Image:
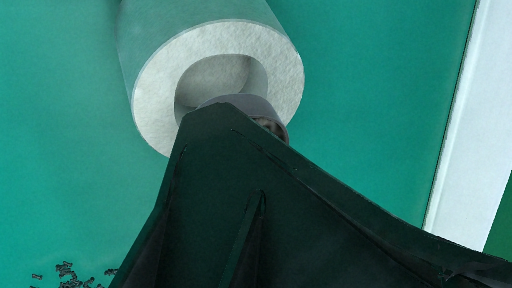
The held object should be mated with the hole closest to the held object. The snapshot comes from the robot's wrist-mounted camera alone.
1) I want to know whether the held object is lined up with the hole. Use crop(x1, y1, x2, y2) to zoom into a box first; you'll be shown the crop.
crop(120, 30, 350, 260)
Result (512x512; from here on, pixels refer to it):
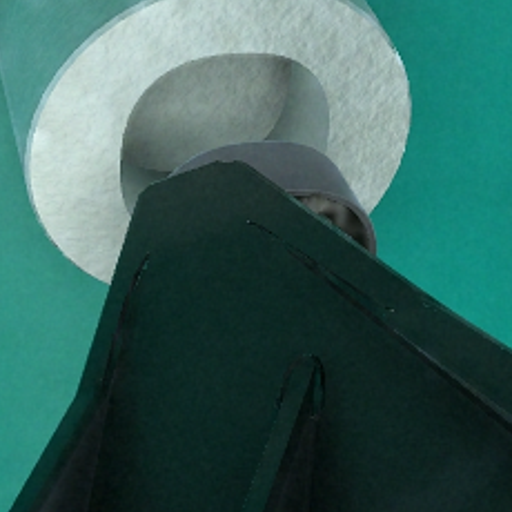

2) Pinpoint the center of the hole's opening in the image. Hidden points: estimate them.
(226, 154)

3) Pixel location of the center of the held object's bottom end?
(243, 230)

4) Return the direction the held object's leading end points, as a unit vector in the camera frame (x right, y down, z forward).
[-0.28, -0.65, 0.71]

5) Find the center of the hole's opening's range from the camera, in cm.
15.9 cm

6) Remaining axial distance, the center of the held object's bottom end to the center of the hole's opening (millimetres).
12 mm

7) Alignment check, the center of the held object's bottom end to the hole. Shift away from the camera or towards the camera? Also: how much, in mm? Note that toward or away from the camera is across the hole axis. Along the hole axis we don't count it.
2 mm towards

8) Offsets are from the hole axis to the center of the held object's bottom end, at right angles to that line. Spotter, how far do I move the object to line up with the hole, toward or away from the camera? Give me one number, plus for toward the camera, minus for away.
+2 mm
